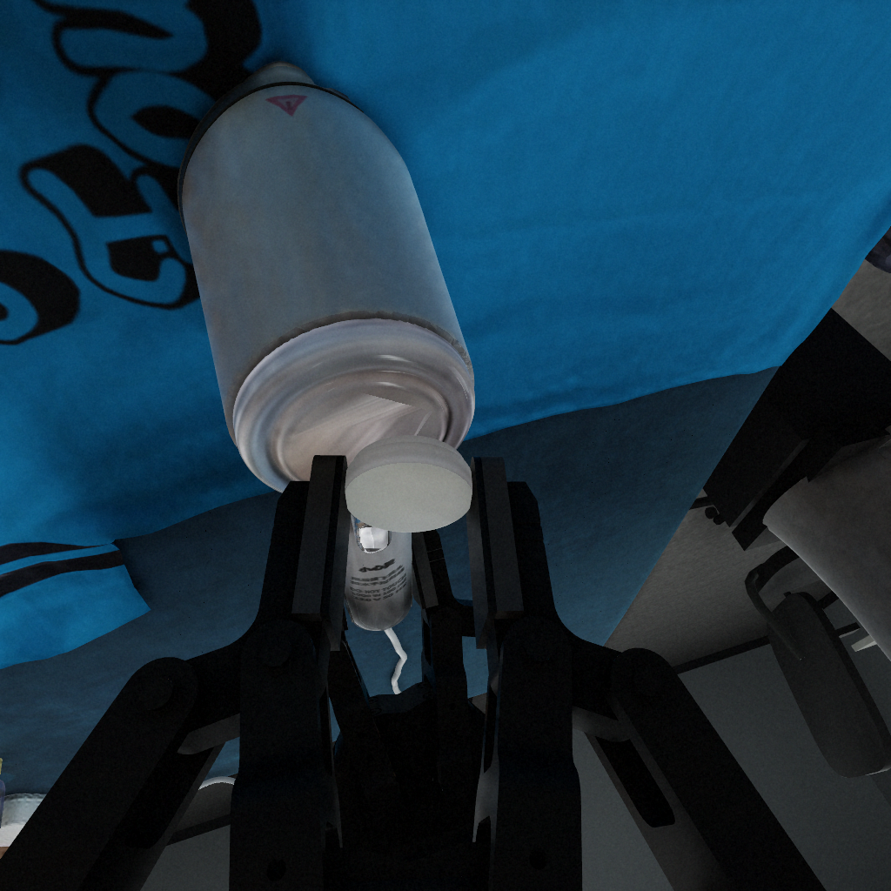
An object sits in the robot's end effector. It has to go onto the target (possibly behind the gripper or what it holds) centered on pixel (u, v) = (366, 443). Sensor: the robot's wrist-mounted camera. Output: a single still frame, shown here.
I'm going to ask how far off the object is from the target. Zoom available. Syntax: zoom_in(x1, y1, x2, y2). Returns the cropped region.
zoom_in(170, 250, 560, 640)
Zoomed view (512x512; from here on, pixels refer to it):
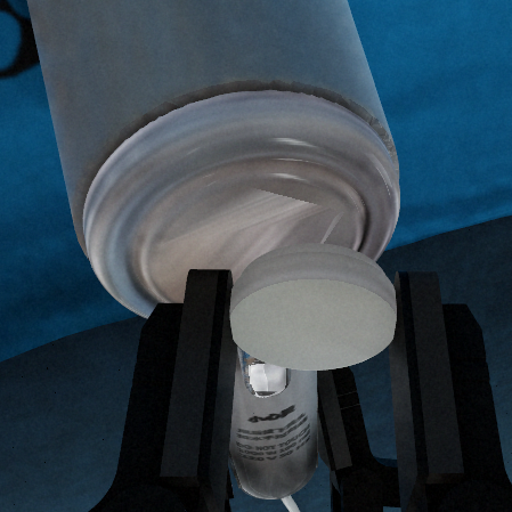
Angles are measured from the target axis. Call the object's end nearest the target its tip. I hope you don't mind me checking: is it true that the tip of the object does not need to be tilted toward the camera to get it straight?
No
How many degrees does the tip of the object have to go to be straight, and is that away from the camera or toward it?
2°, toward the camera
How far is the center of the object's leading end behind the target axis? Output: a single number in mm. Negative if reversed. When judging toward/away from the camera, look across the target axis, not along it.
8.8
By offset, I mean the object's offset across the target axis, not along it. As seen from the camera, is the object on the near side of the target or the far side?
far
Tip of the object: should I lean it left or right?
Left.
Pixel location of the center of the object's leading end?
[313, 290]
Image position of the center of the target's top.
[258, 254]
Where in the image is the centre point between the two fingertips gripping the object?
[313, 328]
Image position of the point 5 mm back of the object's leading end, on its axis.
[313, 313]
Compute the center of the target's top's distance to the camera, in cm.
13.1 cm
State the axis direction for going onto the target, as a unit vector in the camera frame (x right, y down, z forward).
[-0.29, -0.76, 0.58]
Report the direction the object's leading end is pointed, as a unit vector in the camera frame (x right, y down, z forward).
[-0.04, -0.79, 0.62]
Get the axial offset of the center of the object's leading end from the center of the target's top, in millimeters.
4.6 mm
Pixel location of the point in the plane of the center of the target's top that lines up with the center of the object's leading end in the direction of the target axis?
[307, 270]
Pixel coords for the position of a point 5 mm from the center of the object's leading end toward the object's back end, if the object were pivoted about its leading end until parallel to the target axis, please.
[320, 312]
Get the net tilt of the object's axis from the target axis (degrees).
15 degrees
